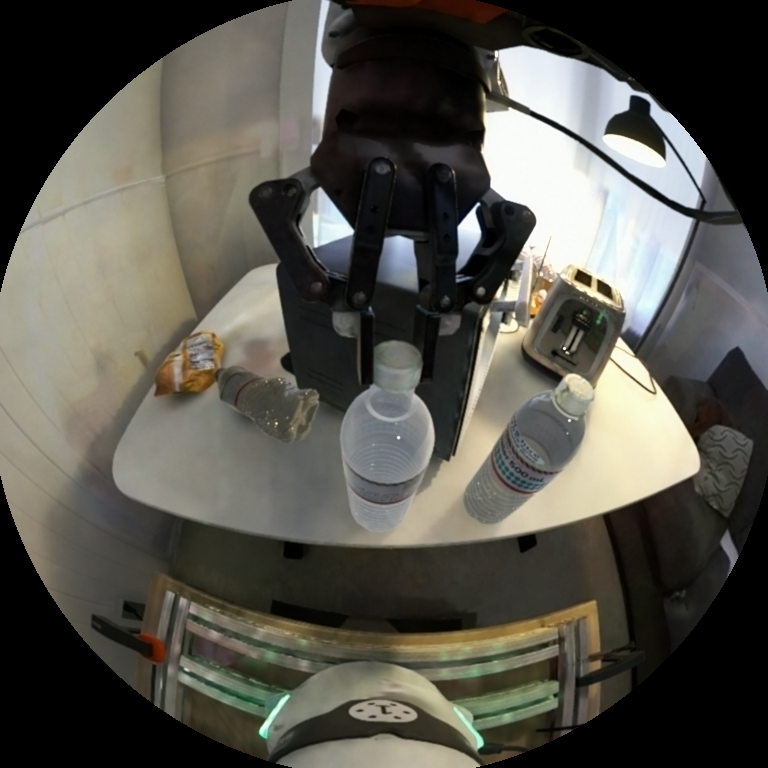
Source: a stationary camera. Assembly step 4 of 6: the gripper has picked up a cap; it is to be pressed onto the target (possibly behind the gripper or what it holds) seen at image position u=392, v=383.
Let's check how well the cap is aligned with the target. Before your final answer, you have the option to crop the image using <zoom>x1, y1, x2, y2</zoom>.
<zoom>350, 330, 450, 430</zoom>
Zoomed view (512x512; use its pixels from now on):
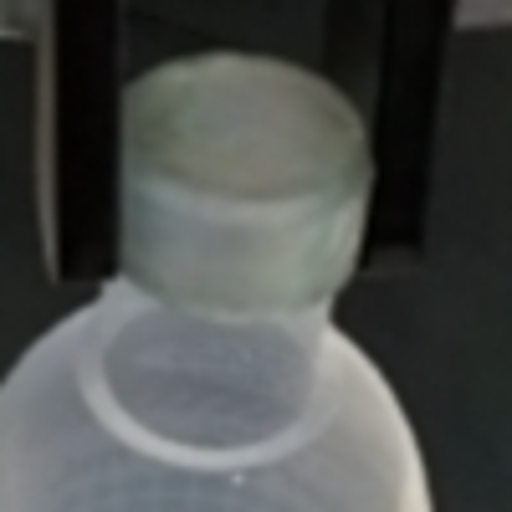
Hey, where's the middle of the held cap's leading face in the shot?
(230, 230)
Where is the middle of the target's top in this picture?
(219, 272)
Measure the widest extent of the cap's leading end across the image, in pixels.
257 px
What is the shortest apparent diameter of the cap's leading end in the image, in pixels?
173 px
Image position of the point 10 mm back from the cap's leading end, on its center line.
(239, 156)
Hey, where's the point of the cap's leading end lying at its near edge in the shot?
(220, 322)
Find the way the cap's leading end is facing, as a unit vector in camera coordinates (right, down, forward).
[-0.06, 0.72, 0.69]
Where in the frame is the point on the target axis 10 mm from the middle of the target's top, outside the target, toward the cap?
(227, 200)
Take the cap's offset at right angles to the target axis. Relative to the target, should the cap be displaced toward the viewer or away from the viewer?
Toward the viewer
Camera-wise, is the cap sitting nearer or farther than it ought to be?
farther
